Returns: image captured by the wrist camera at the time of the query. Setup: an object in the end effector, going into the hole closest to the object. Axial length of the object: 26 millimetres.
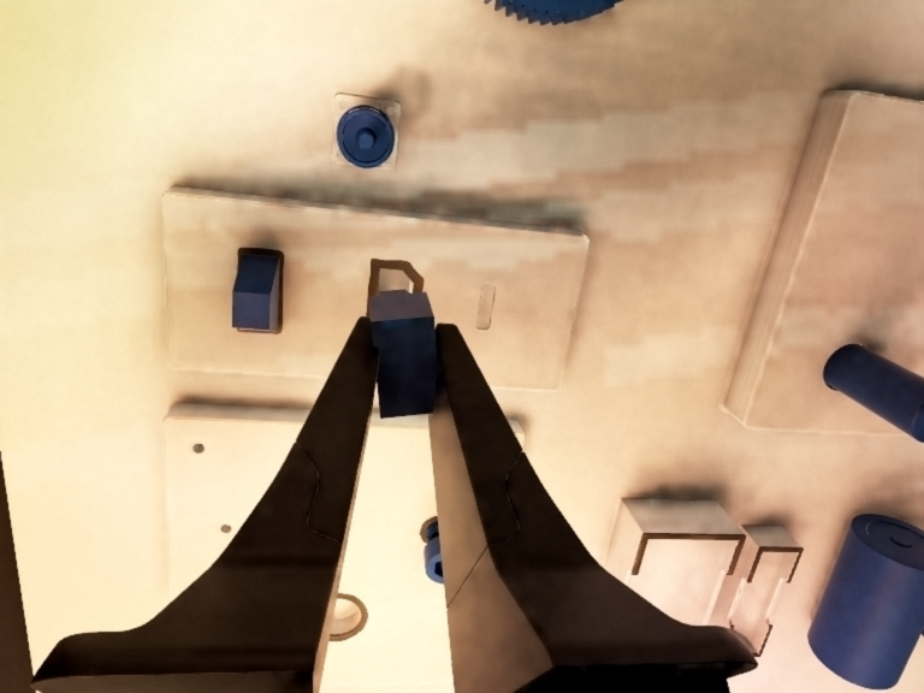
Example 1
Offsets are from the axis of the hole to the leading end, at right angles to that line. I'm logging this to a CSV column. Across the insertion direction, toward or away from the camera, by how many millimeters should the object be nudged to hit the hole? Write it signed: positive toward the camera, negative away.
-6
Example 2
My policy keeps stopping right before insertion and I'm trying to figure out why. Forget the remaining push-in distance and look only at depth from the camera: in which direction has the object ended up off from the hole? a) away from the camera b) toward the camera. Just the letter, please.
b
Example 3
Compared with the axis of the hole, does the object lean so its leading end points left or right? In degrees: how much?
0°
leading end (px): (399, 323)
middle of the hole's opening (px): (394, 300)
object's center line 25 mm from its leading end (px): (406, 366)
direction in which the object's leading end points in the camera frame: [-0.14, -0.37, 0.92]
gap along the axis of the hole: 34 mm
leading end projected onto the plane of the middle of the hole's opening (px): (392, 282)
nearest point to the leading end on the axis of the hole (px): (401, 345)
